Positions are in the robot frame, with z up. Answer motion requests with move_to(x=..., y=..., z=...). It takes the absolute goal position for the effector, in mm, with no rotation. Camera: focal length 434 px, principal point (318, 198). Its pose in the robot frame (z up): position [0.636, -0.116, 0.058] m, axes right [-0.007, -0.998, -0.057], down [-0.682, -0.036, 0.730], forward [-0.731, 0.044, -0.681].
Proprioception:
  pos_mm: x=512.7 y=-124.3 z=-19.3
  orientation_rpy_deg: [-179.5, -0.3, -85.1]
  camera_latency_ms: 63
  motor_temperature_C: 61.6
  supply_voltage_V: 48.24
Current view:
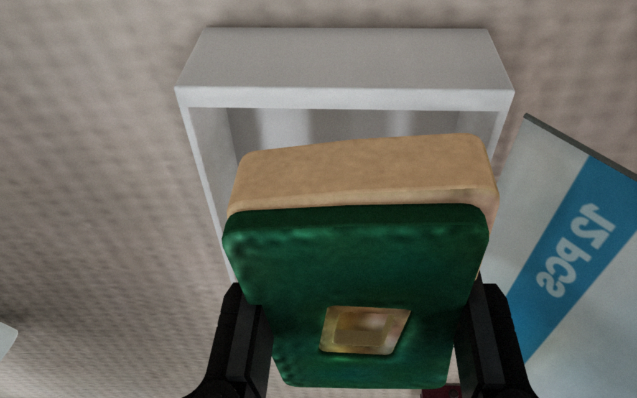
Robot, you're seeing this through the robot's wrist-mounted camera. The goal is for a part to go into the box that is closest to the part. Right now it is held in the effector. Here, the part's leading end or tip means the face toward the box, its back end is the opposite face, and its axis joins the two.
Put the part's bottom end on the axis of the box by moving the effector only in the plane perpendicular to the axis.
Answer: move_to(x=511.6, y=-116.6, z=-19.3)

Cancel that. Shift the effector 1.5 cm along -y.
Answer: move_to(x=512.7, y=-139.3, z=-19.3)
